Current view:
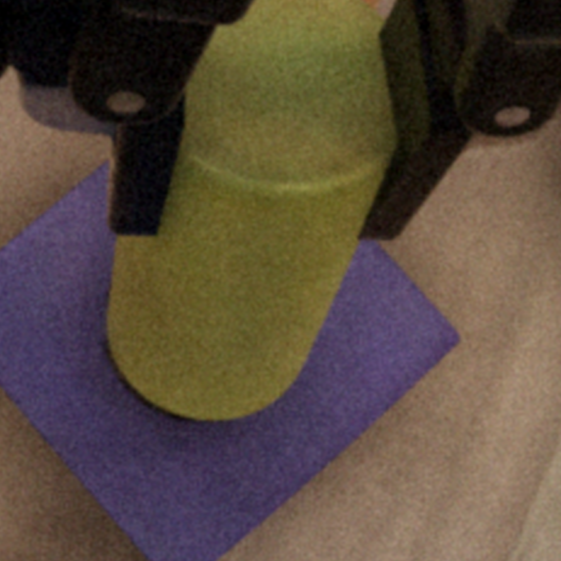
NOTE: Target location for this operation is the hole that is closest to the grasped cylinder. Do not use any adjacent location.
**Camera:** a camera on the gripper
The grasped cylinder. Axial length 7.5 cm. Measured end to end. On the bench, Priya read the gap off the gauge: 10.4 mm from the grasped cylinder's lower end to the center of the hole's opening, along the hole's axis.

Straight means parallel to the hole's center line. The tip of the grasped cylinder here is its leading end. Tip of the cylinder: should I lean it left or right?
Right.
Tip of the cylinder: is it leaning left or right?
Left.
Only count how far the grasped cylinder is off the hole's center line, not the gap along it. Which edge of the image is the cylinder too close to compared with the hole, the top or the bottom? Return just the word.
bottom
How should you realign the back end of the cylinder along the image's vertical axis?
Tilt it down
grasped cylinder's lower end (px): (208, 327)
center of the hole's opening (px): (200, 322)
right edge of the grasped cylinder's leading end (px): (308, 328)
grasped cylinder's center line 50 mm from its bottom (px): (250, 176)
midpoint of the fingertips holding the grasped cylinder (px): (252, 178)
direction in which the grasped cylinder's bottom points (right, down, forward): [0.01, 0.52, 0.85]
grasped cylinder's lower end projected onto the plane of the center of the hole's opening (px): (205, 335)
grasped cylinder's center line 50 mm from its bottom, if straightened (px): (227, 273)
